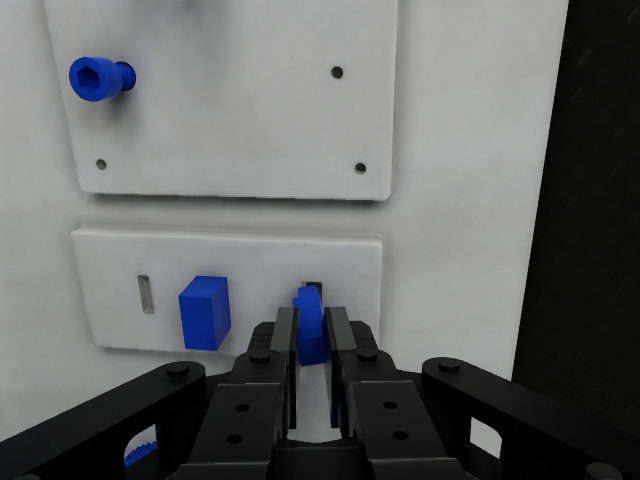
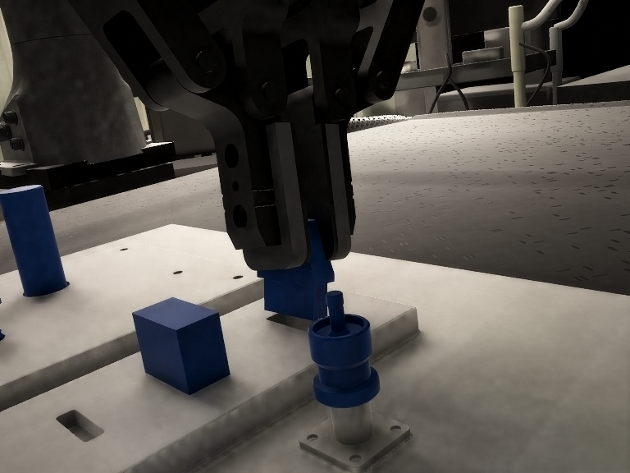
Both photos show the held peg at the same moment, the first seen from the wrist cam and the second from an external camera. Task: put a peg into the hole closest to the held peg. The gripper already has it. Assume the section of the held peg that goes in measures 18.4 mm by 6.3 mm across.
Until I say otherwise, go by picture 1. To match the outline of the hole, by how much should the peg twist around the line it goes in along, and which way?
Clockwise, 9°.
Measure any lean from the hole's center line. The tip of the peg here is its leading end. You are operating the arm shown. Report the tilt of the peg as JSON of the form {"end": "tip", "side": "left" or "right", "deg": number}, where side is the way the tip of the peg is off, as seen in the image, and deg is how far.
{"end": "tip", "side": "left", "deg": 9}
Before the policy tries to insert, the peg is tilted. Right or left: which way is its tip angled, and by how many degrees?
Left, 9 degrees
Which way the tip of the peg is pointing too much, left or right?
It points too much to the left.
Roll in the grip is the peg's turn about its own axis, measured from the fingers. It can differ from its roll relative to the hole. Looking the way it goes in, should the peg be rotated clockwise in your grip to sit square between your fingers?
Yes
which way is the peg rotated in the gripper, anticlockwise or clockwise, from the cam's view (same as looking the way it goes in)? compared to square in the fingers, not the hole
anticlockwise
